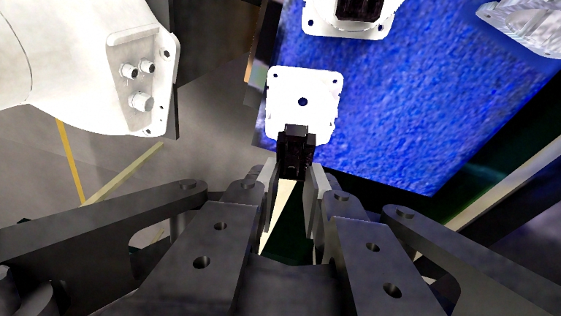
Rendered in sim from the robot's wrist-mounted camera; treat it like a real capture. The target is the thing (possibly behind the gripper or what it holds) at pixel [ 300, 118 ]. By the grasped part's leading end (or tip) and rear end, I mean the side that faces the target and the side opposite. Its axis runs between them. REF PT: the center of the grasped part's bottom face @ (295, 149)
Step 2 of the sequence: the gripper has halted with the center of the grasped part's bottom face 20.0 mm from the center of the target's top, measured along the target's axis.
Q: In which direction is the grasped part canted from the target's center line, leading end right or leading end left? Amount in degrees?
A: 2° right
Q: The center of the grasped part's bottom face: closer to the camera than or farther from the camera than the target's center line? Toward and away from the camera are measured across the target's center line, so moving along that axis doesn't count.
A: Farther
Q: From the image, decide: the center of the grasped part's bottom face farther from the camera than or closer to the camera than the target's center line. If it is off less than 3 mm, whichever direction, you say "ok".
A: Farther
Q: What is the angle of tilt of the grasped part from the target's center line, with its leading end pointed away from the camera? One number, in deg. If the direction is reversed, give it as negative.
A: -16
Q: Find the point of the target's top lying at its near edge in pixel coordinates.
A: (302, 80)
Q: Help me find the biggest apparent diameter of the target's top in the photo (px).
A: 74
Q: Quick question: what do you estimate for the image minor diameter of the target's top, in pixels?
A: 69
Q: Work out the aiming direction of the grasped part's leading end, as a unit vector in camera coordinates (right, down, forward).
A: [0.12, -0.76, 0.64]
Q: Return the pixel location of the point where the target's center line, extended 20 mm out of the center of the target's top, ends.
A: (299, 135)
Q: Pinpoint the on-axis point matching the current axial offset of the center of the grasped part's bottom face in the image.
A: (299, 135)
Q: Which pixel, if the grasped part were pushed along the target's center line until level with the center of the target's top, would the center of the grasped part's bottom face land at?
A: (296, 132)
